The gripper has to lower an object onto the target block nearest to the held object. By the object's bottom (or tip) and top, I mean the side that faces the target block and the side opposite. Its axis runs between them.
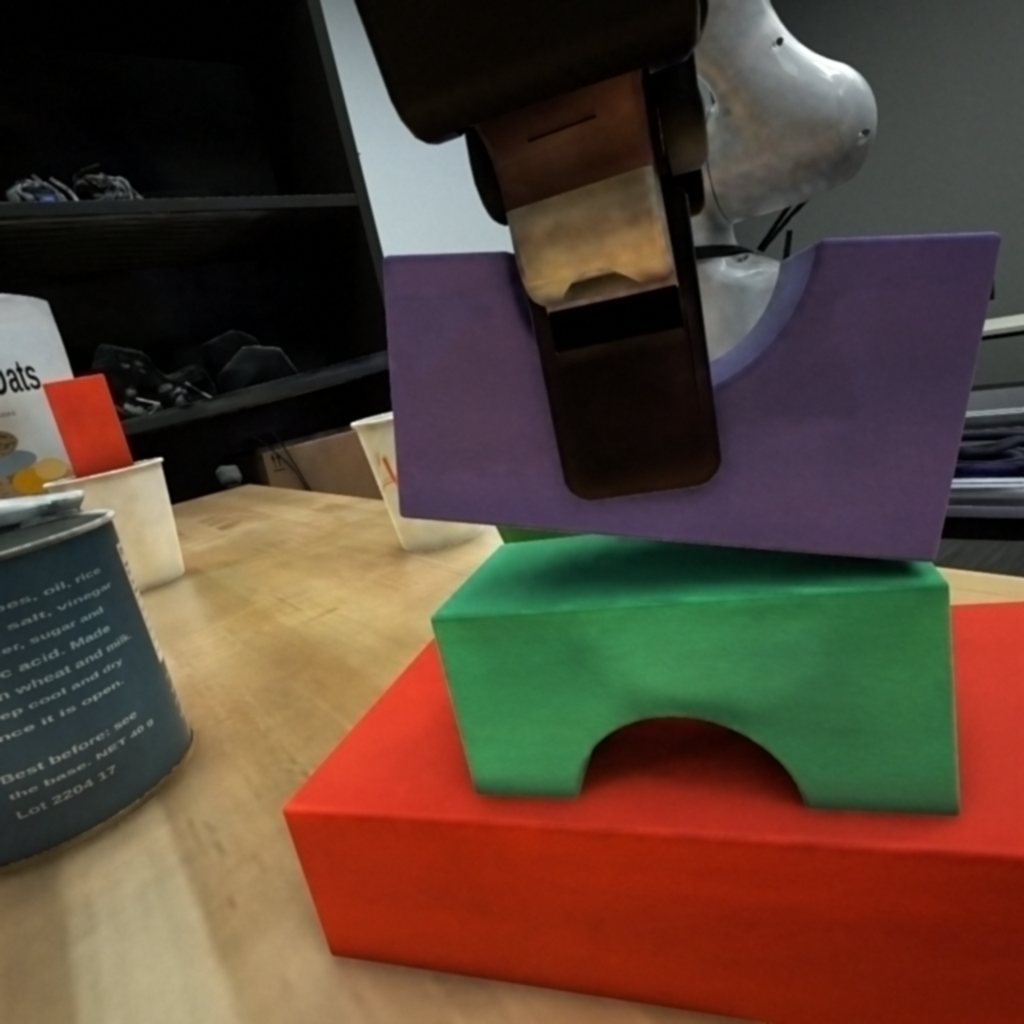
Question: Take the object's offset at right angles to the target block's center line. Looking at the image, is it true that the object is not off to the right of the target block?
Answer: Yes
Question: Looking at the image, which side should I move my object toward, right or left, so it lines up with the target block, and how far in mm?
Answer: Right, 1.5 mm
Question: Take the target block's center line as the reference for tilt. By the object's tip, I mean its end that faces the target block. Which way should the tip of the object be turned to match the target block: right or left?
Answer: Right
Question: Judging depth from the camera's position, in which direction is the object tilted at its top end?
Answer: Toward the camera's position
